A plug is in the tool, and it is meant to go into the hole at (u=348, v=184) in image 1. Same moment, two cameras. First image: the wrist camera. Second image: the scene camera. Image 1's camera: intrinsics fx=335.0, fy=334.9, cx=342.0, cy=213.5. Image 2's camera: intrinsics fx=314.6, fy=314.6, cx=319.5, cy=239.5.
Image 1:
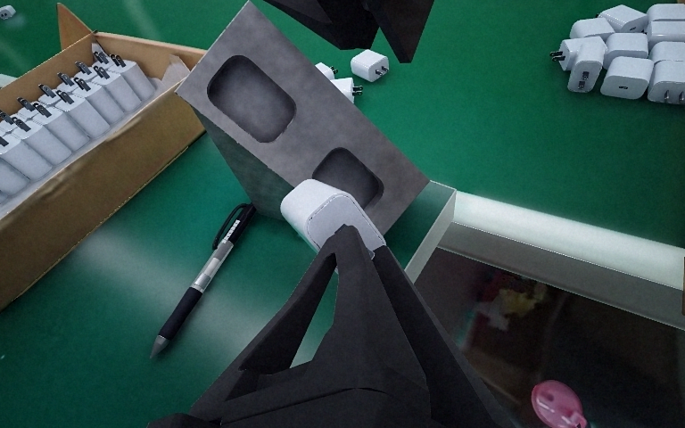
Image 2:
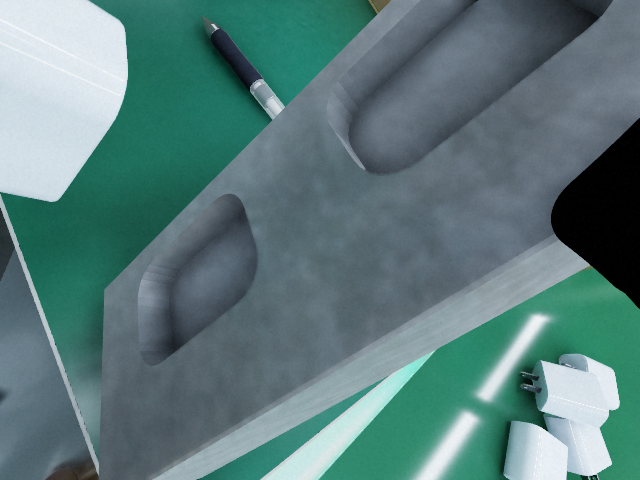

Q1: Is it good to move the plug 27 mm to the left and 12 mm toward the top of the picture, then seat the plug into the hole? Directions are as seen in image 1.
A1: Not yet. That move goes the wrong way. Swing the plug's tail end 9° to the left, pivoting on its leading end. Roll it 11° anticlockwise, as seen from its tail end. Move the plug 27 mm to the right and 12 mm toward the top of the picture. Then guide it straight in.
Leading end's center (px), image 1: [316, 217]
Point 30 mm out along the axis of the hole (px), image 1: [363, 193]
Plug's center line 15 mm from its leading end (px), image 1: [326, 223]
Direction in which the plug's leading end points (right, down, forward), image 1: [-0.40, -0.22, 0.89]
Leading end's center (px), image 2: [86, 118]
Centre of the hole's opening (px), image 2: [188, 277]
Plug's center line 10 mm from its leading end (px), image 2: [27, 95]
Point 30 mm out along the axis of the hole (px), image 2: [50, 245]
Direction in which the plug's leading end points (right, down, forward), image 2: [0.59, 0.15, 0.79]
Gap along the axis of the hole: 31 mm
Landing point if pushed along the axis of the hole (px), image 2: [203, 180]
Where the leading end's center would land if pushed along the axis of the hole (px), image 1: [307, 204]
